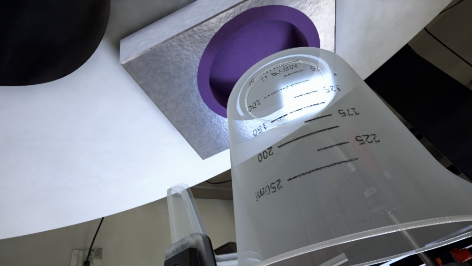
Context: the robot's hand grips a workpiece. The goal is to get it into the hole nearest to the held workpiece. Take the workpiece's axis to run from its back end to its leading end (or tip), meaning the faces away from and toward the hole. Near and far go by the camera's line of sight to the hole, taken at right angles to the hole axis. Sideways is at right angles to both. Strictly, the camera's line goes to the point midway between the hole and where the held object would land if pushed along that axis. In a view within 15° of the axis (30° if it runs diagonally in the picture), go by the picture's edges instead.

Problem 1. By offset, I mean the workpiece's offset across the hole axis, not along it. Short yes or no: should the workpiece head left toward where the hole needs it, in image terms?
Yes
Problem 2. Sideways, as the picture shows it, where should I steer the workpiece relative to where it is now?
Further left
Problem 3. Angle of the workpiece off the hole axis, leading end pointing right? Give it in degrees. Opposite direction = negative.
9
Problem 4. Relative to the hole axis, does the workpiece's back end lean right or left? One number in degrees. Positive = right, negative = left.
-9
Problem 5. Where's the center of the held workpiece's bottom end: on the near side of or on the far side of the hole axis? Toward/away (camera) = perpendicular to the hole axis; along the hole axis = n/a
near side
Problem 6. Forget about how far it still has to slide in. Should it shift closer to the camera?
No
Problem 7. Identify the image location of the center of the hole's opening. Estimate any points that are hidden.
[260, 73]
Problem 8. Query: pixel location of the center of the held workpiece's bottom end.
[284, 94]
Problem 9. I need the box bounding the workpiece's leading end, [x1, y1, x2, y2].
[230, 45, 340, 129]
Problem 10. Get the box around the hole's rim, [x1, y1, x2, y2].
[209, 19, 309, 112]
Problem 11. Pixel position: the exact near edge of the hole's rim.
[233, 33]
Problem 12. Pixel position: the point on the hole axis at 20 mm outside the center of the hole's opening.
[270, 90]
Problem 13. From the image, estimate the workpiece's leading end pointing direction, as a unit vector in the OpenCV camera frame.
[-0.15, -0.79, 0.59]
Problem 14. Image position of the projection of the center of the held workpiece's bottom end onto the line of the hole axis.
[282, 109]
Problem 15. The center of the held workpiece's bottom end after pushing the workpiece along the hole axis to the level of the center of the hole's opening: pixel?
[260, 58]
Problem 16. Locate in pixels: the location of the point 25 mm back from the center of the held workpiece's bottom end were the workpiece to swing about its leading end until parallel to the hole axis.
[305, 125]
